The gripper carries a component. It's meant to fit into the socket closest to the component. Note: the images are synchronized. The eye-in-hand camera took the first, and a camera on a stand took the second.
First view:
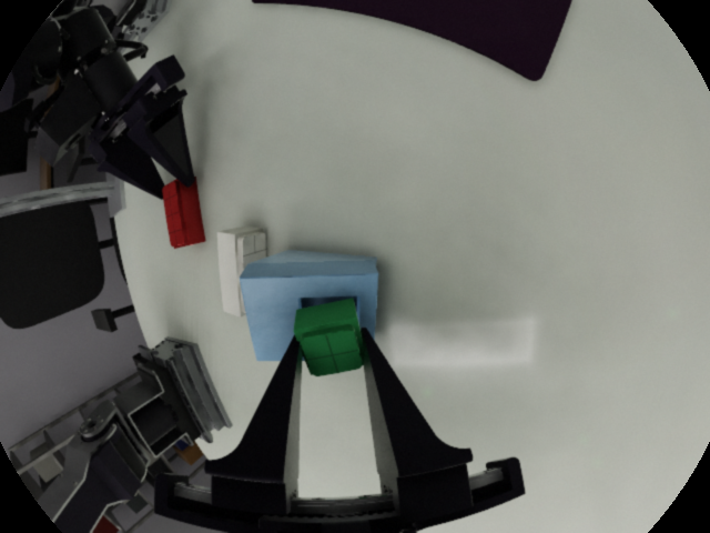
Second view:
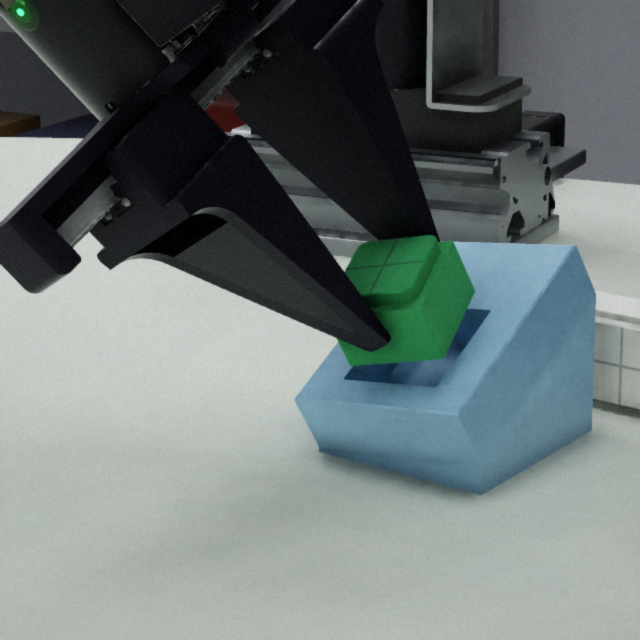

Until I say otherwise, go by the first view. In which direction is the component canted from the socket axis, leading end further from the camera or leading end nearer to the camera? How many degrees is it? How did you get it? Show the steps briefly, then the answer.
Leading end at (330, 327)
20 mm back along its center line: (332, 350)
If it were straight, that would be at (332, 350)
The difference has a component of 0.1 px nearer to the camera
At about 1.5 px/mm, that's 0.1 / 1.5 = 0.1 mm
Its rear end leans asin(0.1 / 20) = 0° that way
=> 0°
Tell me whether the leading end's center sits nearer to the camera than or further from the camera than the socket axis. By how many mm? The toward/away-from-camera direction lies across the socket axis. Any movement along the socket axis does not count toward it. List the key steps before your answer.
The first view: leading end at (330, 327), socket at (330, 322)
The second view: leading end at (412, 328), socket at (417, 344)
Let g be the gap along the axis, d the offset away from the first view's camera, and s the offset to the right in the first view
s ≈ 0.4 mm
In the first view it looks 2.6 mm out along the axis: 0.57 g + 0.82 d = 2.6
In the second view it looks 5.0 mm out along the axis: 0.83 g + 0.39 d - 0.39 s = 5.0
Solving: g = 7.0 mm, d = -1.7 mm
=> Nearer, 1.7 mm
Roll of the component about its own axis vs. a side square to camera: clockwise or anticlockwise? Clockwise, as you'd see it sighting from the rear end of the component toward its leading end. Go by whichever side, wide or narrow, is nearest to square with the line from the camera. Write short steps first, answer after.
Across its leading end, its midline runs from (303, 332) to (358, 321)
Square to the camera, that would run from (302, 328) to (359, 325)
So it's rolled about 11° anticlockwise
=> Anticlockwise
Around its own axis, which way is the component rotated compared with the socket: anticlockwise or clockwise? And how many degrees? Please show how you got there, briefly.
Across its leading end, its midline runs from (303, 332) to (358, 321)
Matched to the socket, that would run from (302, 328) to (359, 326)
So it's rolled about 11° anticlockwise
=> Anticlockwise, 11°
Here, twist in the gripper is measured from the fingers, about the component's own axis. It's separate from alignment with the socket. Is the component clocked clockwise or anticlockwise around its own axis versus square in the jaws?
Anticlockwise
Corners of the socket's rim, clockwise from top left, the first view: (297, 297), (360, 295), (358, 344), (302, 346)
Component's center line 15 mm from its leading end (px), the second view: (394, 289)
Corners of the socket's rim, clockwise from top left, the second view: (399, 304), (491, 309), (436, 387), (342, 379)
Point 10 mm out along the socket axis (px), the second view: (405, 319)
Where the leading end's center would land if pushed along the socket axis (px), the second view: (421, 345)
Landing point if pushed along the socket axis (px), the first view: (330, 320)
